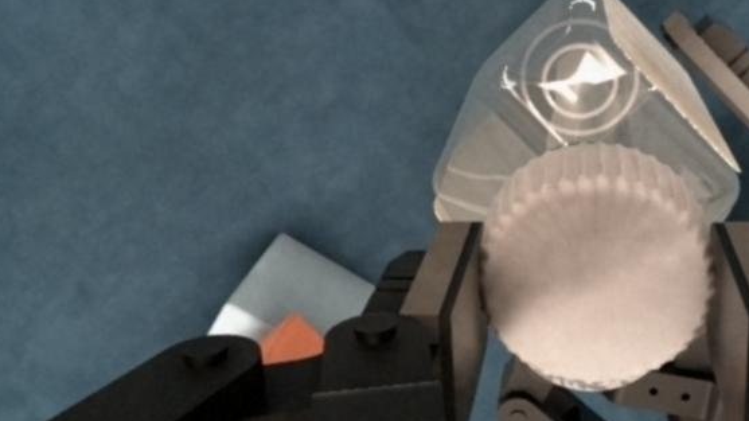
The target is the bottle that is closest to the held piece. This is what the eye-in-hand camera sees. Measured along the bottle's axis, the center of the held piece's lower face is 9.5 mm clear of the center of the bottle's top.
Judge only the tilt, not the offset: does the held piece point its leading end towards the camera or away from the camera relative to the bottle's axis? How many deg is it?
Towards, 6°
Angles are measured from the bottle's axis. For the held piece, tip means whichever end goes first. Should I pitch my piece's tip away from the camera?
Yes.
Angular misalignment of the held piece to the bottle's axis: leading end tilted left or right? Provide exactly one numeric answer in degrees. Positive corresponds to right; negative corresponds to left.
+1
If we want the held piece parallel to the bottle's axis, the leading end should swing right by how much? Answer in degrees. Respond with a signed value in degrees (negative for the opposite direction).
-1
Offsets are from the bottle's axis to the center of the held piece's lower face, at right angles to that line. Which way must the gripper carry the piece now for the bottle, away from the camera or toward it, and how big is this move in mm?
Away from the camera, 17.5 mm.
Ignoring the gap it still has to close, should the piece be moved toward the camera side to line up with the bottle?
No
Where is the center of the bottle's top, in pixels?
(591, 316)
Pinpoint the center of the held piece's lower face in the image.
(594, 244)
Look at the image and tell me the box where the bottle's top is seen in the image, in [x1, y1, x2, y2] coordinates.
[507, 238, 677, 390]
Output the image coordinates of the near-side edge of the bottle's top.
(587, 236)
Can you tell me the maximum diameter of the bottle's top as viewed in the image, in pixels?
171 px
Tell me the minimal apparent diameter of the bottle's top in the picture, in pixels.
153 px
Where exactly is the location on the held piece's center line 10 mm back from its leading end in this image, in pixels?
(594, 275)
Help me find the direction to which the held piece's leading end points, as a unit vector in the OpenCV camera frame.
[0.05, -0.40, 0.92]
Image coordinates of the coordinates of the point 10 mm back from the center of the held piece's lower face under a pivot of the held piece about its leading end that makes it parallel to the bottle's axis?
(595, 269)
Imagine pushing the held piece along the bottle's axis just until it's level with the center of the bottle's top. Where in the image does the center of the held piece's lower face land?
(593, 223)
